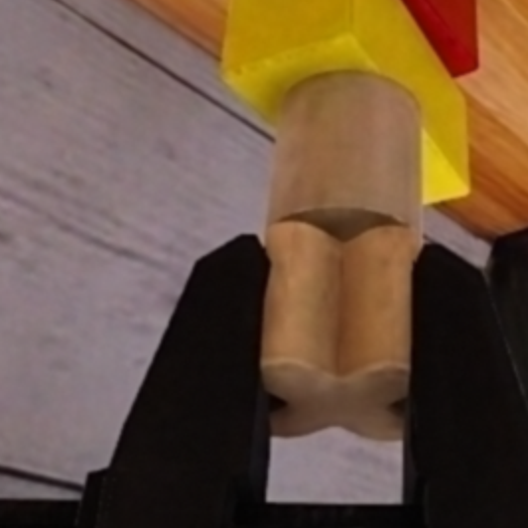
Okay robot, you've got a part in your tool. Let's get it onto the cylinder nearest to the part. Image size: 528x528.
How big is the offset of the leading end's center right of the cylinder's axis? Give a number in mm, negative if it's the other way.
0
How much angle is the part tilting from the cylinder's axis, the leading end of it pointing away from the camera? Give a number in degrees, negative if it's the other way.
+8
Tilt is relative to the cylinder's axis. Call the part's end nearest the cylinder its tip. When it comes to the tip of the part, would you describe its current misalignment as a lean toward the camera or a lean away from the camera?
Away
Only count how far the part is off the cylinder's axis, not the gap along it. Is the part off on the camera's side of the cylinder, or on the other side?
the camera's side
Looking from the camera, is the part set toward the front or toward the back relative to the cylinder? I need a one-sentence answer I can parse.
It is set toward the front.
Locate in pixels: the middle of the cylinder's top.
[343, 246]
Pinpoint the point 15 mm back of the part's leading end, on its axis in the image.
[338, 347]
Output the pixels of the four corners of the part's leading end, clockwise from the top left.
[263, 219], [423, 225], [409, 311], [269, 306]
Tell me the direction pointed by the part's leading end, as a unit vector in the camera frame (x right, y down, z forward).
[0.01, -0.74, 0.67]
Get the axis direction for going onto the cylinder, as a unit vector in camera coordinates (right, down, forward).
[0.03, -0.83, 0.56]
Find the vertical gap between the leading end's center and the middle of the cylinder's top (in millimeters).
6
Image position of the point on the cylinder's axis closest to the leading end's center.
[341, 276]
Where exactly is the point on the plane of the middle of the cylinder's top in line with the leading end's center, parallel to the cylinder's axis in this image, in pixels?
[343, 238]
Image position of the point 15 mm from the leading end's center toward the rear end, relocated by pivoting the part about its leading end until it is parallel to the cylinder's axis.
[336, 352]
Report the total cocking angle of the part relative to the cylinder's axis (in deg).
8
